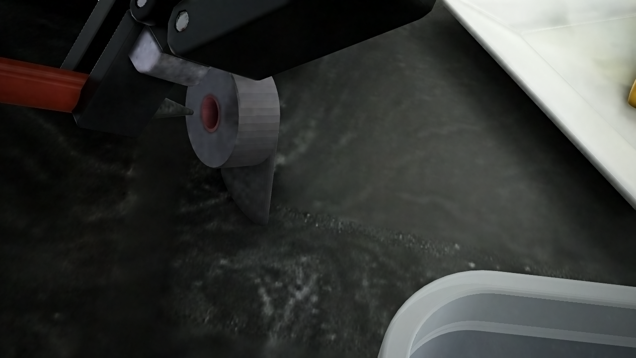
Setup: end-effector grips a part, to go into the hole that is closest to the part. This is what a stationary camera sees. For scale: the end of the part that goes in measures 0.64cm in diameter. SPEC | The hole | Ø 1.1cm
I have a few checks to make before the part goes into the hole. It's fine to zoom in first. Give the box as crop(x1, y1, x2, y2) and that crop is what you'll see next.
crop(130, 50, 250, 170)
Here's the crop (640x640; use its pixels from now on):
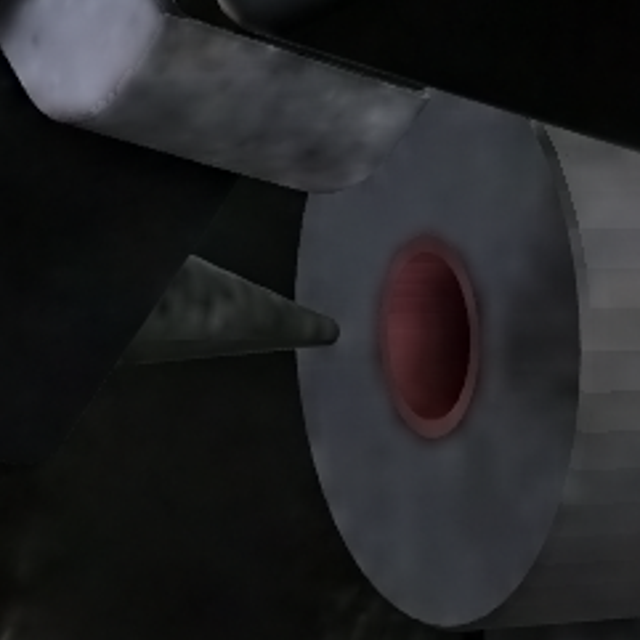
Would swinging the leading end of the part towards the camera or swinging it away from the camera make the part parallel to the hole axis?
Towards
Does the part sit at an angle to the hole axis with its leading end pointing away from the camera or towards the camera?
Away
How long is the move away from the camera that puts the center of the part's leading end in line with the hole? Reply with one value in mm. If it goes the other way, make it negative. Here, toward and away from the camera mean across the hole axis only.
1.8
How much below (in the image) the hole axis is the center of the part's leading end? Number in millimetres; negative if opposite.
-0.3
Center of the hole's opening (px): (428, 336)
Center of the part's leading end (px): (336, 333)
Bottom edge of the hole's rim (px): (431, 420)
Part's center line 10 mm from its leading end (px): (203, 310)
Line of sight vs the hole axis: 61°
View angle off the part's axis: 54°
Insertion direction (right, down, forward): [0.78, -0.08, 0.62]
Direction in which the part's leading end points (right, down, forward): [0.67, 0.06, 0.74]
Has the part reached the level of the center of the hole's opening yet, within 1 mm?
No
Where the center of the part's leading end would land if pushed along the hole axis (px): (442, 331)
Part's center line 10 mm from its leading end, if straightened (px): (190, 336)
